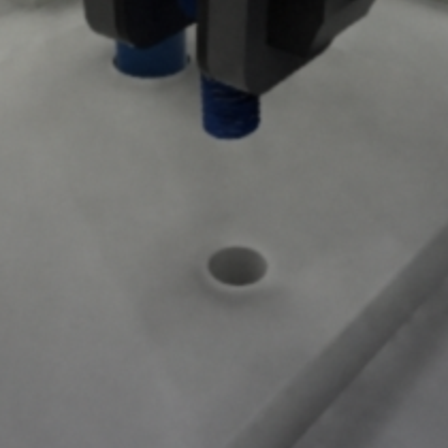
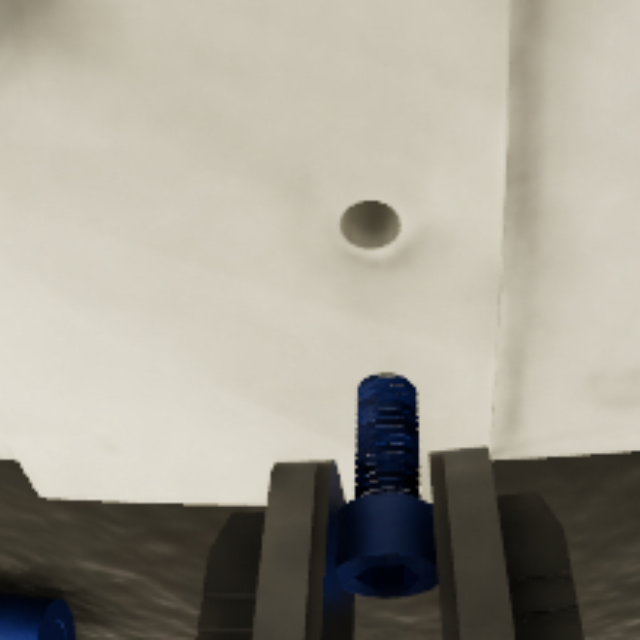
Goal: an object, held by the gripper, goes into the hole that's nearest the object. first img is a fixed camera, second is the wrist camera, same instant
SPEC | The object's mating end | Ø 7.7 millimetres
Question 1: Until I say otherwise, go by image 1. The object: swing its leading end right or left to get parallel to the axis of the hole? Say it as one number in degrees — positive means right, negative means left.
-2.2

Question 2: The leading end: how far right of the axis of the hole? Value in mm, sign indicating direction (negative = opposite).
-1

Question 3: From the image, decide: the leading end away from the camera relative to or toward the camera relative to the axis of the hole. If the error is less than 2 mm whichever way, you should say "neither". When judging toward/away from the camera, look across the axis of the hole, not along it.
toward

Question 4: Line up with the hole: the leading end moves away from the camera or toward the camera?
away

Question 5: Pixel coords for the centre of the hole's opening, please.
(238,264)

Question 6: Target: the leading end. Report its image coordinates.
(231,124)

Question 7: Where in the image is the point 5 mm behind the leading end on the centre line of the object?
(230,93)

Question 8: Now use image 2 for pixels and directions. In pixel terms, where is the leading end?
(387,390)

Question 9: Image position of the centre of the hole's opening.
(370,226)

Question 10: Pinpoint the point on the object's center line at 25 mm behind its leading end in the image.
(387,566)

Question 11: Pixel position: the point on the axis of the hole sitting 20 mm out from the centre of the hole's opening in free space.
(367,316)

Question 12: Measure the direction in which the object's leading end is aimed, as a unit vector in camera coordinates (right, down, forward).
[0.00, -0.68, 0.73]

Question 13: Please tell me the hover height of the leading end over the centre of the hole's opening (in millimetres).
29 mm

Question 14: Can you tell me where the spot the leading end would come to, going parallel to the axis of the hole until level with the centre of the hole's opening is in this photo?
(387,251)

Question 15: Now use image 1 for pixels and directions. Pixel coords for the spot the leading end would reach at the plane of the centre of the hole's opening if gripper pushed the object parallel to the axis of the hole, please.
(229,287)

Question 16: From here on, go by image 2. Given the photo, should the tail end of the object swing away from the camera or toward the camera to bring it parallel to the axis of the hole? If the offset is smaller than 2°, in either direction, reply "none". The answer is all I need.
toward

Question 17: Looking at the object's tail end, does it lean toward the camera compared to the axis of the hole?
no
